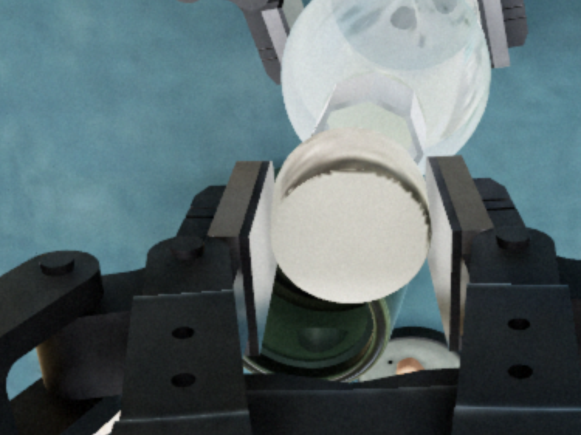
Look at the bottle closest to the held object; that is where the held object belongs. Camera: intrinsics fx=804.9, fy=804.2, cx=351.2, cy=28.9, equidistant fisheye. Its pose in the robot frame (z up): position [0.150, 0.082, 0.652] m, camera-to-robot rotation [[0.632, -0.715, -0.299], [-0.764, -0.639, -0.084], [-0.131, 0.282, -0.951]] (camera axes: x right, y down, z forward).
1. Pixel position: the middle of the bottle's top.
(365, 149)
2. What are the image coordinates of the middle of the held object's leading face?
(349, 193)
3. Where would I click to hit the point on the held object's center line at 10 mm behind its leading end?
(350, 216)
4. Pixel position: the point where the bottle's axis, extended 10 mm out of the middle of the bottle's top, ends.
(360, 168)
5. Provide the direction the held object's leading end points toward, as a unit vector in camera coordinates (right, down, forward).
[-0.02, -0.27, 0.96]
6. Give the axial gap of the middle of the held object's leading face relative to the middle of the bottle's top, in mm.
15.8
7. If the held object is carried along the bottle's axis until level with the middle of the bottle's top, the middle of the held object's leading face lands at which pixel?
(359, 160)
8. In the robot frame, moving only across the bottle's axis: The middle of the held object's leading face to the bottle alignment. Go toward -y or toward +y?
+y
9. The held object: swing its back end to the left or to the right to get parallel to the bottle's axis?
left
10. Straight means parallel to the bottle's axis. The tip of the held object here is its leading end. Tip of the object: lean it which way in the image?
Right
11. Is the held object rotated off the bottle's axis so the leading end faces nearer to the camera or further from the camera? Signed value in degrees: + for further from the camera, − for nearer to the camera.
+3
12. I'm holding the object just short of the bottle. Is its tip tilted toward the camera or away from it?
Away from the camera.
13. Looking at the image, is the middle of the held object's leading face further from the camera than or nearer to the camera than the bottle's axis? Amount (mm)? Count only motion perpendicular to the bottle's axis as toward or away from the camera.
3.1 mm further
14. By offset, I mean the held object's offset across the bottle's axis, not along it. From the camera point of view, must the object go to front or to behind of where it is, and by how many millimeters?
To front, 3.1 mm
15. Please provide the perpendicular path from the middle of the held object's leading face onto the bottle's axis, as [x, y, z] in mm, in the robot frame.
[3.1, 0.7, 0.0]
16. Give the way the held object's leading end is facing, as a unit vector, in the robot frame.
[-0.10, 0.11, -0.99]
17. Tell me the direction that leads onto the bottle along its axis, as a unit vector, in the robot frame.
[0.00, 0.00, -1.00]
